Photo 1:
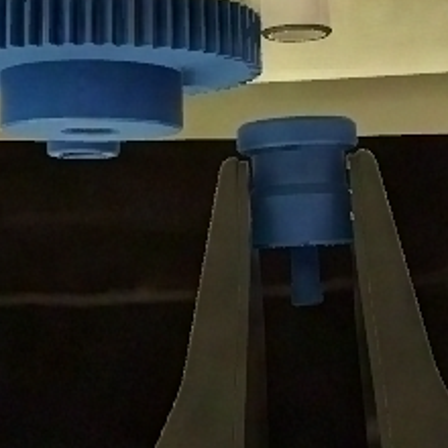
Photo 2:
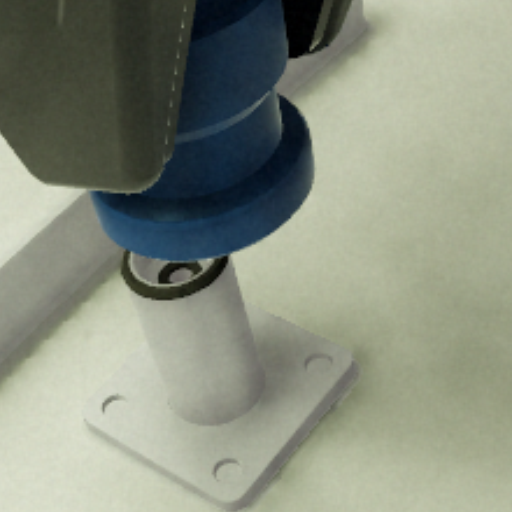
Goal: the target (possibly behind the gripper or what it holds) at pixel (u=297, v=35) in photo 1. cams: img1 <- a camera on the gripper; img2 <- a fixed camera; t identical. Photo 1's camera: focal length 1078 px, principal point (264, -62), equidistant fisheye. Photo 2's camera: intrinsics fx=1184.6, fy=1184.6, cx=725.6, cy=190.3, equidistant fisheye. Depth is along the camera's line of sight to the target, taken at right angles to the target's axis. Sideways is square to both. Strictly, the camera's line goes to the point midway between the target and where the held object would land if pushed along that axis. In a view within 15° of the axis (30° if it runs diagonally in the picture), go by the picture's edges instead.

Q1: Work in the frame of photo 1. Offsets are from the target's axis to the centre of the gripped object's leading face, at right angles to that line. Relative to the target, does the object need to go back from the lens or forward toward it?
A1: Forward toward the lens, 7 mm.
